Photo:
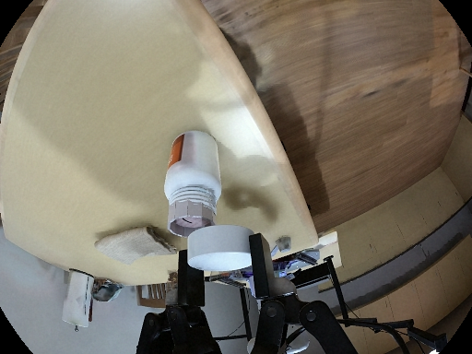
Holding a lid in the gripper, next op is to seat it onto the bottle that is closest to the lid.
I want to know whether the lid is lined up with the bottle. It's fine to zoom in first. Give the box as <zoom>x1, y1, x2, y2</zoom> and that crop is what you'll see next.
<zoom>120, 110, 310, 300</zoom>
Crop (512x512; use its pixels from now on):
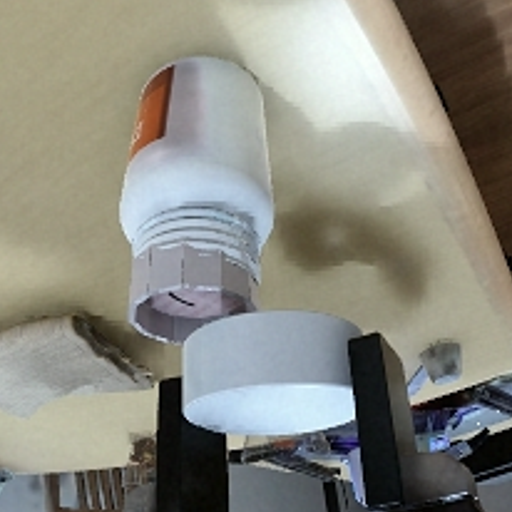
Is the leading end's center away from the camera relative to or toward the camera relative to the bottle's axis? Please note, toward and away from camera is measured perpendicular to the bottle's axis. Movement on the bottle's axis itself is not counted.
toward
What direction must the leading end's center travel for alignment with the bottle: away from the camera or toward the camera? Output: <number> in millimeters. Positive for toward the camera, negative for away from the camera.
-15.0
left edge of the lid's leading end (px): (183, 351)
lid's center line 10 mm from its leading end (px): (277, 388)
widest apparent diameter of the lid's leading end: 182 px
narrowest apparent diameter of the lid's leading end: 70 px
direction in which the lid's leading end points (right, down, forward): [-0.10, -0.74, 0.66]
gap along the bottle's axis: 16.9 mm
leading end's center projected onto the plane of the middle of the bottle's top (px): (268, 291)
